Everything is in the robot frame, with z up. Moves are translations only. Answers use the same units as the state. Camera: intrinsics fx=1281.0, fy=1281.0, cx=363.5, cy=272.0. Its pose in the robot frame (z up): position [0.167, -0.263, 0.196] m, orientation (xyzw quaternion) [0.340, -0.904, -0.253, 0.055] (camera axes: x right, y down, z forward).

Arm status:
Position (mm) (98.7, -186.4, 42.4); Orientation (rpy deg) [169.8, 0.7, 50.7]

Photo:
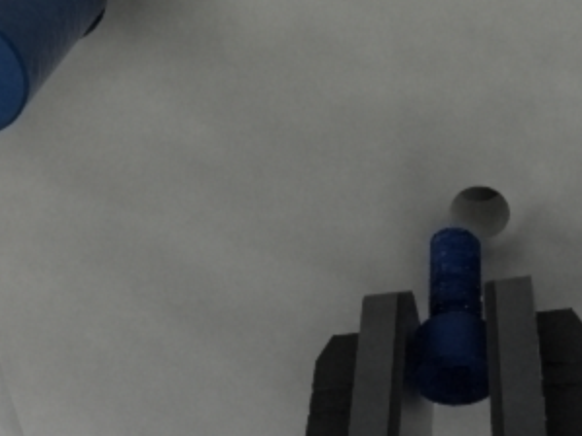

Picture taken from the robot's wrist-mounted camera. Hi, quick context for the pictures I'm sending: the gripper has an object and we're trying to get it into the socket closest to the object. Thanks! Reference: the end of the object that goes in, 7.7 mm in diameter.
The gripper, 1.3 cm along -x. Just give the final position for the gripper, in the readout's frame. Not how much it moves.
(85.7, -186.4, 42.4)

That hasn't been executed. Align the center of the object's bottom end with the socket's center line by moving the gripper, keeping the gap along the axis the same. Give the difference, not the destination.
(-0.1, -5.4, 0.0)

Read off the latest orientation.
[169.8, 0.7, 50.7]
